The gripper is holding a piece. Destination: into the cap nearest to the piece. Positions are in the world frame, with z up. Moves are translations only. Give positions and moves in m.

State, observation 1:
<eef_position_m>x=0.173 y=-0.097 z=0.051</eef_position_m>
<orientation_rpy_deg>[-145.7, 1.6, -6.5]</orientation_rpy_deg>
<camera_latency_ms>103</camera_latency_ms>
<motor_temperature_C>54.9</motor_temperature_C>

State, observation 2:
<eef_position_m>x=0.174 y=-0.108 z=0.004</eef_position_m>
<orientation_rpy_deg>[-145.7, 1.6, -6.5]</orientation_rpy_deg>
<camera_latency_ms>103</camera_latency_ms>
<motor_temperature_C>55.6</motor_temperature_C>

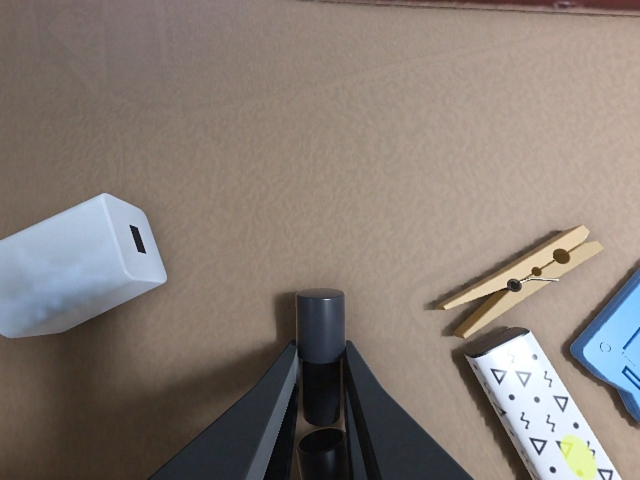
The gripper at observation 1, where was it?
x=0.173 y=-0.097 z=0.051
